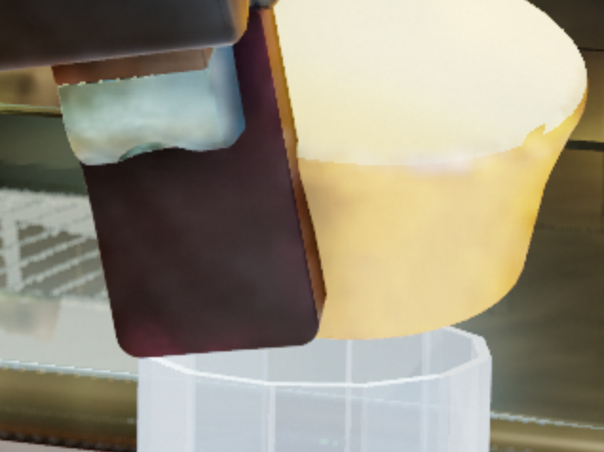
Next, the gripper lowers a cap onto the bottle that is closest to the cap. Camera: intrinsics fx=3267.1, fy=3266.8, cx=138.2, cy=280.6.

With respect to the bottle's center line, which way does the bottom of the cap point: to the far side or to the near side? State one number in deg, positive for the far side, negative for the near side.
18
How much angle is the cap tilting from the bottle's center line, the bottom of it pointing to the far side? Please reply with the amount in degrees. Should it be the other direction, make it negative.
18
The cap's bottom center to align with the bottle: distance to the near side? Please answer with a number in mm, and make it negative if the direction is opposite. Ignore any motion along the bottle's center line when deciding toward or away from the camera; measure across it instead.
-7.7
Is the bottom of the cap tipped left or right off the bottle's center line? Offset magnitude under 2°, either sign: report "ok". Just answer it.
left
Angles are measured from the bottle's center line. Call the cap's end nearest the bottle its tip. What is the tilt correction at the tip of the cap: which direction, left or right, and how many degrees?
Right, 4°
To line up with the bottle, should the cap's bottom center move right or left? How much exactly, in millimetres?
1.2 mm left
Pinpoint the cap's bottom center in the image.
[322, 236]
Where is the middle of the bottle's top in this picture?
[310, 345]
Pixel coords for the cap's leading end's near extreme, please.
[315, 340]
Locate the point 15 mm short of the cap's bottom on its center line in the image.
[334, 116]
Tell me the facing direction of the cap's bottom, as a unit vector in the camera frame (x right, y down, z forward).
[-0.06, 0.86, 0.50]
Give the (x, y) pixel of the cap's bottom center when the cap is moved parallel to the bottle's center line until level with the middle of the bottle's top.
[320, 360]
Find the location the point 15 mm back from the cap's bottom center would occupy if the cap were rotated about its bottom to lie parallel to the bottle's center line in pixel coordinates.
[325, 102]
